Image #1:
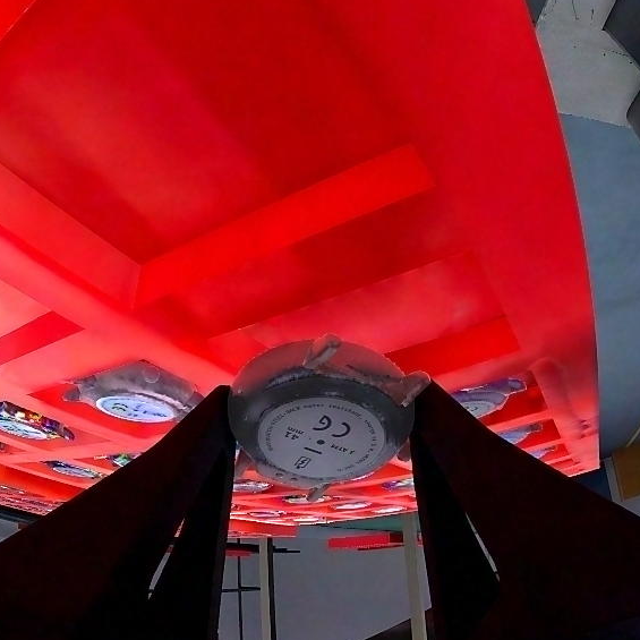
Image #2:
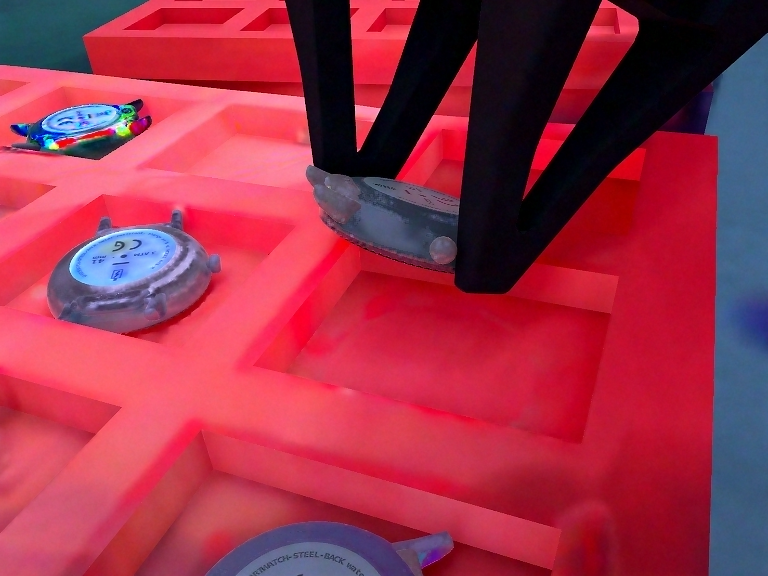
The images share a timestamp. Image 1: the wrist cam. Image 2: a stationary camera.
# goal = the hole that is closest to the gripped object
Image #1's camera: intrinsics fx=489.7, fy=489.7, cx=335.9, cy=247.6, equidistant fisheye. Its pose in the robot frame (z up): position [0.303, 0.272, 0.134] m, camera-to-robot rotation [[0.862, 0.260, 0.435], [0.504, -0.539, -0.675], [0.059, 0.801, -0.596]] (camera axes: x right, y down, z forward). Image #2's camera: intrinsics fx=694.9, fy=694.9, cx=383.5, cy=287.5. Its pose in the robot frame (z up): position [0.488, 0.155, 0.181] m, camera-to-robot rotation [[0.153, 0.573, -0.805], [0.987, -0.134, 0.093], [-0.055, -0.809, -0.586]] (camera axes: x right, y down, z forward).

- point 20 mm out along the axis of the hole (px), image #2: [446, 243]
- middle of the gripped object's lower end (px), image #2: [409, 243]
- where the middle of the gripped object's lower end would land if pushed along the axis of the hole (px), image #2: [411, 293]
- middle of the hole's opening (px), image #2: [447, 319]

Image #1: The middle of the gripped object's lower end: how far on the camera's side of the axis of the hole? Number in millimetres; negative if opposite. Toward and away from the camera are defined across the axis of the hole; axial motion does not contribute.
+1.2

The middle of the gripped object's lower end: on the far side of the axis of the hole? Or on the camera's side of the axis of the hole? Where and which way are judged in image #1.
camera's side
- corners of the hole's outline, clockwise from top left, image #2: [356, 234], [619, 276], [584, 448], [251, 367]

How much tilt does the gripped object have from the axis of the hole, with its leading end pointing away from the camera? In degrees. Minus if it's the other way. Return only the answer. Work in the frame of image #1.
+26

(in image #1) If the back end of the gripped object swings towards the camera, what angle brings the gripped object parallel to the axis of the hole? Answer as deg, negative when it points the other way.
-26
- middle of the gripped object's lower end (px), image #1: [321, 405]
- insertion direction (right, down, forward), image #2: [0.06, 0.81, 0.59]

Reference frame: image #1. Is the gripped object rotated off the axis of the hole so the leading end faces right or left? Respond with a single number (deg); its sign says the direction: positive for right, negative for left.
+1
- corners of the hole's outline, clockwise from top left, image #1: [189, 343], [471, 247], [524, 347], [312, 405]
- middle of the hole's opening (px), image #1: [370, 349]
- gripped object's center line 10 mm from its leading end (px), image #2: [422, 200]
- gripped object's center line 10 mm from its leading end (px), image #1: [321, 437]
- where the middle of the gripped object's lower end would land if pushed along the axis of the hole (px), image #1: [318, 351]
